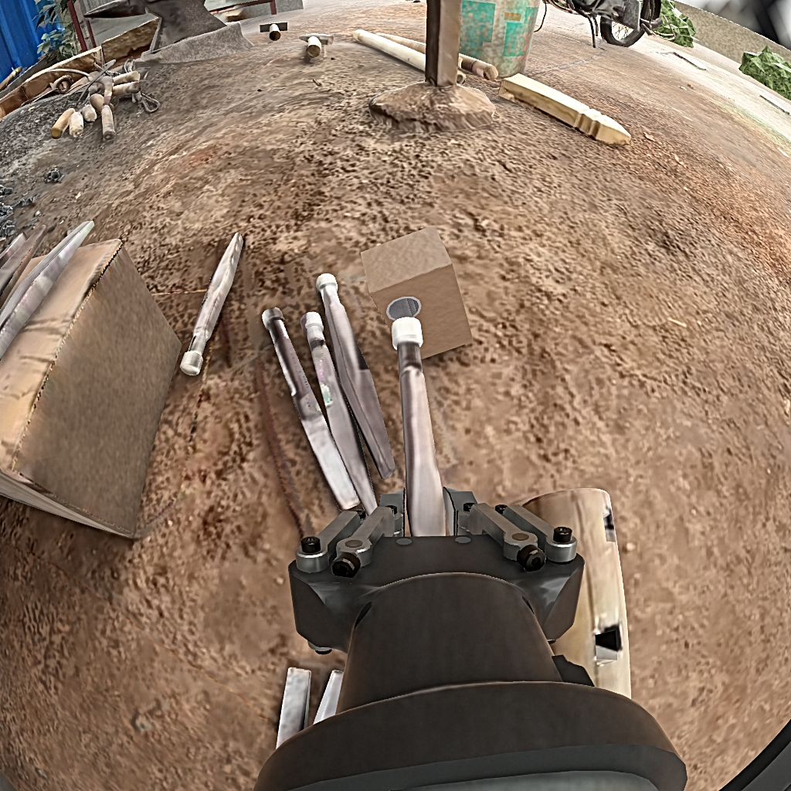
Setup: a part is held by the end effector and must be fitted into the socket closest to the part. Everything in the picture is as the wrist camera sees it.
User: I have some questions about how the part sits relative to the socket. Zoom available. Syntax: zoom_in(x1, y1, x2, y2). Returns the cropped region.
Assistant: zoom_in(320, 240, 480, 400)
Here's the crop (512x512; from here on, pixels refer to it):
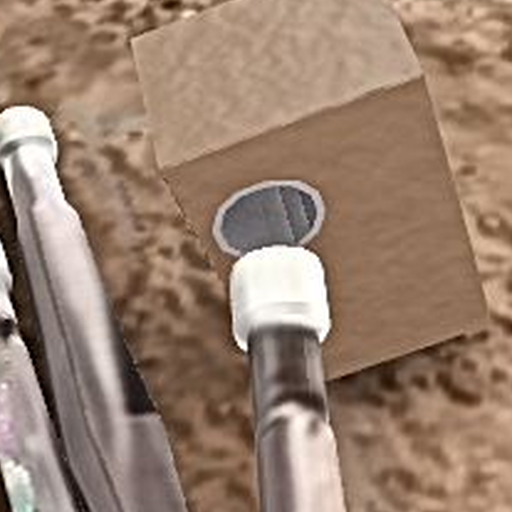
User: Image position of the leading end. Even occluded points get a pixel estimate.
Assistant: (275, 269)
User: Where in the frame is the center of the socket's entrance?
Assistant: (269, 220)
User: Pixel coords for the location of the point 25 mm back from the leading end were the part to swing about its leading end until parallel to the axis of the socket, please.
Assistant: (300, 358)
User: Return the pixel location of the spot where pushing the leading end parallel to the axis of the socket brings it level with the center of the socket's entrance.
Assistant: (257, 204)
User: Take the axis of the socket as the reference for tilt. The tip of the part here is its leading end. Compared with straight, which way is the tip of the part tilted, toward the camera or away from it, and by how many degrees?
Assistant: Toward the camera, 2°
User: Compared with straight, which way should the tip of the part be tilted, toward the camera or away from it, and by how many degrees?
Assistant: Away from the camera, 2°
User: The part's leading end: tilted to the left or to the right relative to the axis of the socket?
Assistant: Right
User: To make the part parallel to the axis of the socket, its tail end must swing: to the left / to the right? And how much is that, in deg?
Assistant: 8 deg right
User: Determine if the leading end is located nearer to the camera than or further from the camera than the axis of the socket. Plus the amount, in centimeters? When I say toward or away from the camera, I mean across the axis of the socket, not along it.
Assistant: 0.63 cm nearer
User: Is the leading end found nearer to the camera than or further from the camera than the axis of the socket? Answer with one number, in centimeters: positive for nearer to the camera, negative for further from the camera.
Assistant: 0.63
